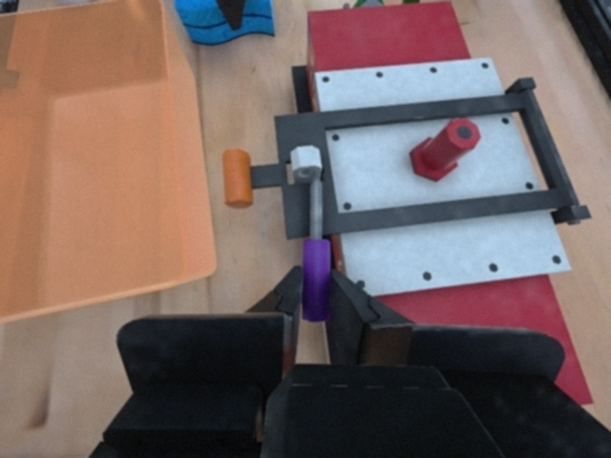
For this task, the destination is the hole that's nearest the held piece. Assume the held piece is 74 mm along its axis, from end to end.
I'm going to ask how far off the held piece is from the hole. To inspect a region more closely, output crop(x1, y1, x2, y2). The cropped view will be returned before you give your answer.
crop(250, 110, 360, 220)
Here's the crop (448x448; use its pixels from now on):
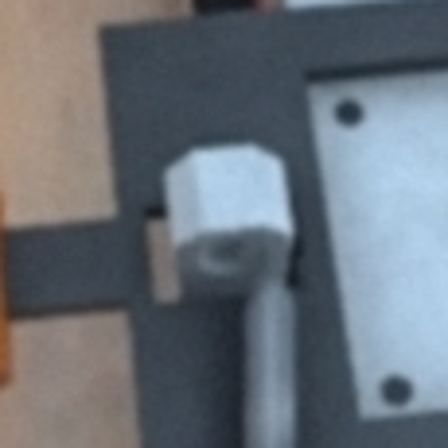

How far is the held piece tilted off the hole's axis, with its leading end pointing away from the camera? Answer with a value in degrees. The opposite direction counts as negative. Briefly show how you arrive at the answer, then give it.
Leading end at (270, 278)
20 mm back along its center line: (269, 422)
If it were straight, that would be at (290, 418)
The difference has a component of 2.2 px farther from the camera
At about 1.95 px/mm, that's 2.2 / 1.95 = 1.1 mm
Its tail end leans asin(1.1 / 20) = 3° that way, so its leading end points closer to the camera
Answer: -3

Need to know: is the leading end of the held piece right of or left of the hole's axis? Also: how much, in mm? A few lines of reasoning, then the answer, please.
Leading end at (270, 278), hole at (233, 257)
Gap along the axis ≈ 4.7 mm
Pushed straight in, it lands at (266, 246)
Its miss has a component of 34.2 px right
Scale that way ≈ 7.28 px/mm
Offset = 34.2 / 7.28 = 4.7 mm
Answer: 4.7 mm right

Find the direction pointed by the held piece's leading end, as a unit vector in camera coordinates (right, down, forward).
[0.01, -0.99, 0.13]

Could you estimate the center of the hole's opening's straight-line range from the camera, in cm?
11.9 cm

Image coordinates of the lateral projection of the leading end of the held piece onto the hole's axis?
(237, 288)
